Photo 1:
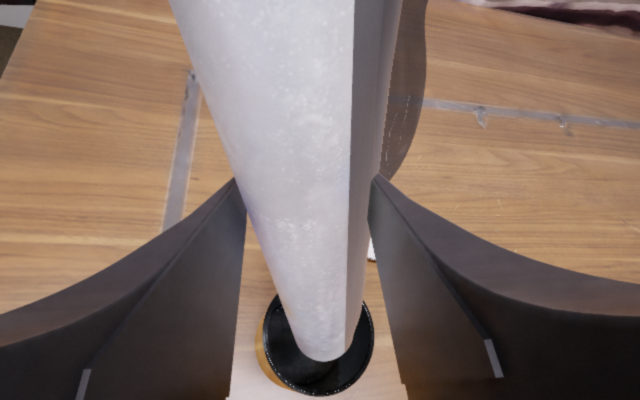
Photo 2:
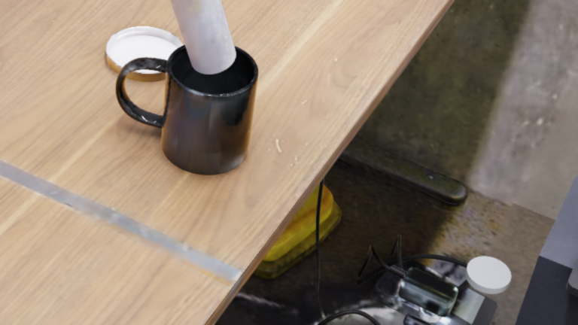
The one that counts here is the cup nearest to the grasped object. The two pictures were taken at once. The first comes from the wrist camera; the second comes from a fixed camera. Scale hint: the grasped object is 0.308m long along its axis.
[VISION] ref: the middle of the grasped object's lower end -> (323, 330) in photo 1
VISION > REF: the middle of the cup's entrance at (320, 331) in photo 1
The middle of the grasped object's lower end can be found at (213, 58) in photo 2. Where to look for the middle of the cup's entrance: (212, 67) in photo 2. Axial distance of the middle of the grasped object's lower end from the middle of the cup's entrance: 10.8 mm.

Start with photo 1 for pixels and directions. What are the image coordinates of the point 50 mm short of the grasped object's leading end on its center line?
(321, 307)

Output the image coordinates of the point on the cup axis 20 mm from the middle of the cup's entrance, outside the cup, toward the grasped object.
(326, 328)

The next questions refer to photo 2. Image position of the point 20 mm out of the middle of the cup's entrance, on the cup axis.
(214, 50)

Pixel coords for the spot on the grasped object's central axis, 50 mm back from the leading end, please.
(202, 21)

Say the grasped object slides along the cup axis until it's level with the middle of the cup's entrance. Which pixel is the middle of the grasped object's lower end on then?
(212, 67)

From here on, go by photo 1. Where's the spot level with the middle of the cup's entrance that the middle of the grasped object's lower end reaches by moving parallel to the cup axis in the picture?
(320, 331)

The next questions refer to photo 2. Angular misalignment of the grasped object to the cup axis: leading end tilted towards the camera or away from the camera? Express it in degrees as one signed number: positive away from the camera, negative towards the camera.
+9

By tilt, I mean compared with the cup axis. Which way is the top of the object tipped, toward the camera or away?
toward

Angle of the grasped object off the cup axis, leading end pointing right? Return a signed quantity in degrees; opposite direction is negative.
+17
